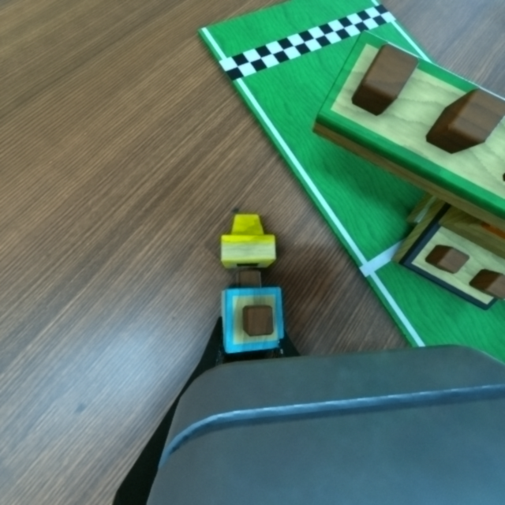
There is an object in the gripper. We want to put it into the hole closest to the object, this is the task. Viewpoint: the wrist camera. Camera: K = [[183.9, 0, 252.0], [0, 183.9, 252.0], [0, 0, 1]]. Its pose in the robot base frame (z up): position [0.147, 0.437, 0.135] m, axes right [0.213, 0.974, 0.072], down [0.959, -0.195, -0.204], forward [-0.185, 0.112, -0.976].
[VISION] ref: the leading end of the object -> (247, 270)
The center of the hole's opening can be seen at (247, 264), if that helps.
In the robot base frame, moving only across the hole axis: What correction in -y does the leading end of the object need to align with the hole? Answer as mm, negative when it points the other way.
0.0
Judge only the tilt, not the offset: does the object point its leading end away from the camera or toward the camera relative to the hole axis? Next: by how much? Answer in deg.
away, 1 degree
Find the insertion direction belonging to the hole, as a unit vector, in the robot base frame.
[-0.98, 0.18, 0.00]
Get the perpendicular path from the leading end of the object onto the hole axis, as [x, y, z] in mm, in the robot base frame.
[0.0, 0.0, -0.8]
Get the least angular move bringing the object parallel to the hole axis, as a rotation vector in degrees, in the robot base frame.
[0, 1, 0]
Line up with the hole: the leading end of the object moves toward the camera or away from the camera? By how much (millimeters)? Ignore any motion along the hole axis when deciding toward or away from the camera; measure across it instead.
Can't tell exactly from this view: somewhere between 3.0 mm toward and 17.0 mm away. A closer look or another angle would help.
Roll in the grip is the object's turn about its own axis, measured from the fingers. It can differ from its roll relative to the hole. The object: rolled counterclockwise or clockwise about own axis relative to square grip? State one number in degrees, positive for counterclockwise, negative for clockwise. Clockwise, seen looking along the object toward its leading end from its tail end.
-9
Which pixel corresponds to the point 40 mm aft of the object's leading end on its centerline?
(249, 337)
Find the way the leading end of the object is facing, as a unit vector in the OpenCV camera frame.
[-0.03, -0.98, 0.21]
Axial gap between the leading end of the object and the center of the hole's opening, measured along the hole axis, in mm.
4.0 mm
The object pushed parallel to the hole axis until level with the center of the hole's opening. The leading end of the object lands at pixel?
(247, 264)
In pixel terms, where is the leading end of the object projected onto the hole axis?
(247, 270)
